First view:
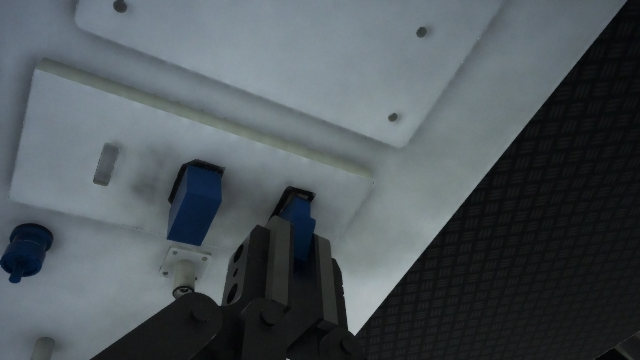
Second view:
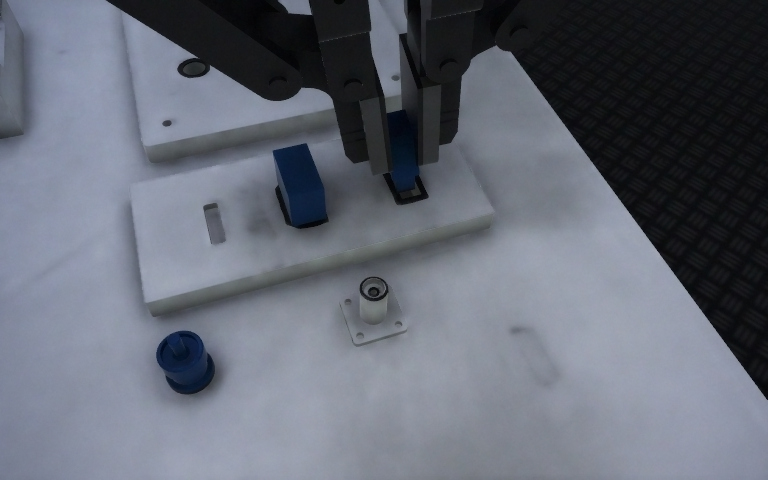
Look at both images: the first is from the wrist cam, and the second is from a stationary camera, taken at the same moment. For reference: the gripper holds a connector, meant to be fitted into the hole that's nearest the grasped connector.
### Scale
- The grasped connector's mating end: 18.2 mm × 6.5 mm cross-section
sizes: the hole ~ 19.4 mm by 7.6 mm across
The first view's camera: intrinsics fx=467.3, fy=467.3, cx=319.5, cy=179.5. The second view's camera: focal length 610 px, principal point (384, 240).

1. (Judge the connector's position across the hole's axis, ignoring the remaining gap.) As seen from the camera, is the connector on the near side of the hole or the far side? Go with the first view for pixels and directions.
near
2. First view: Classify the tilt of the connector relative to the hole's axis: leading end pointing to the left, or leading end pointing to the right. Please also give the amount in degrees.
Right, 10°
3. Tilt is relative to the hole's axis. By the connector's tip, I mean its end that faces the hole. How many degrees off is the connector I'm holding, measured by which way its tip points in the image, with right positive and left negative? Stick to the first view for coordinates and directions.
10°
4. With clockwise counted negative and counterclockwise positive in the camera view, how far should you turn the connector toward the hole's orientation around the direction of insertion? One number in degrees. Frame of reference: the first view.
+6°
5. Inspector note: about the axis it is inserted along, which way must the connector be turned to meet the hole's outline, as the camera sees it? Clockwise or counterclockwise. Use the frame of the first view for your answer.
counterclockwise
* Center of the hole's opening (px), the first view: (289, 212)
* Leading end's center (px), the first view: (290, 213)
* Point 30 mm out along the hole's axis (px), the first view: (302, 271)
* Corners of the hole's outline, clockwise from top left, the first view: (291, 191), (309, 196), (287, 233), (270, 228)
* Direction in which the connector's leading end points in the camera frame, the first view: [-0.02, -0.62, 0.78]
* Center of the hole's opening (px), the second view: (402, 176)
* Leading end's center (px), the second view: (399, 170)
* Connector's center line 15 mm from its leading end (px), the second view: (397, 144)
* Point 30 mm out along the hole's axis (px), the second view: (407, 111)
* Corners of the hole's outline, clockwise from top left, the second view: (383, 159), (403, 155), (422, 194), (401, 199)
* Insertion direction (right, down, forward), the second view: [-0.03, 0.59, 0.81]
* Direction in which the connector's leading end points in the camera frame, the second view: [0.07, 0.47, 0.88]
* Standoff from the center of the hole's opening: 2.0 mm
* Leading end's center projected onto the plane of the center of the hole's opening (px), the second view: (399, 174)
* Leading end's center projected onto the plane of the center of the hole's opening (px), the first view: (289, 209)
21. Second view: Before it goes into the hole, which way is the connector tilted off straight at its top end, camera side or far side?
Camera side
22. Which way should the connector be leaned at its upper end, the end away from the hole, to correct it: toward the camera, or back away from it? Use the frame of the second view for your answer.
Back away from it
